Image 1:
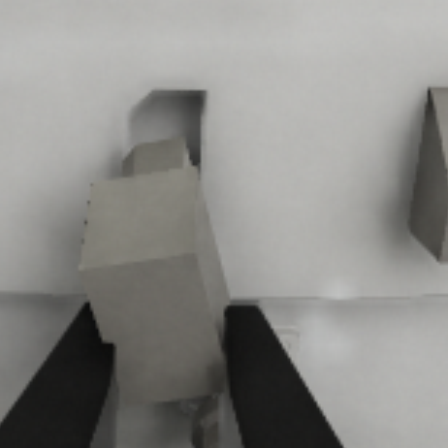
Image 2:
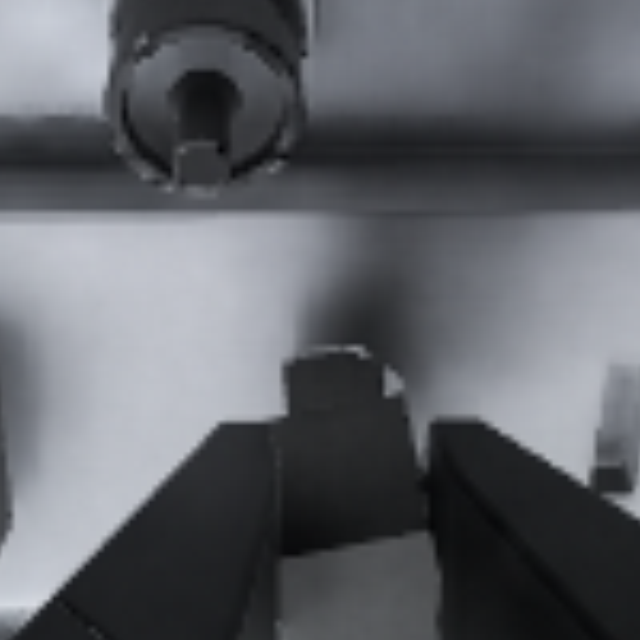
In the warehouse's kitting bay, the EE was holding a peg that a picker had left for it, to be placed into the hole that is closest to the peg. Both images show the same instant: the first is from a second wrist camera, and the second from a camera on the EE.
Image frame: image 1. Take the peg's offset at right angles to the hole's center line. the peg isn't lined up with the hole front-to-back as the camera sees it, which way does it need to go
forward, toward the camera

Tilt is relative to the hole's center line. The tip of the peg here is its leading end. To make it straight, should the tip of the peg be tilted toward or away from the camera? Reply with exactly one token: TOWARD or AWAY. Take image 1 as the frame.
AWAY

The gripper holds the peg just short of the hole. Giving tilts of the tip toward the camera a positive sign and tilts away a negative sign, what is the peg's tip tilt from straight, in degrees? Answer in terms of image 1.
+1.7°
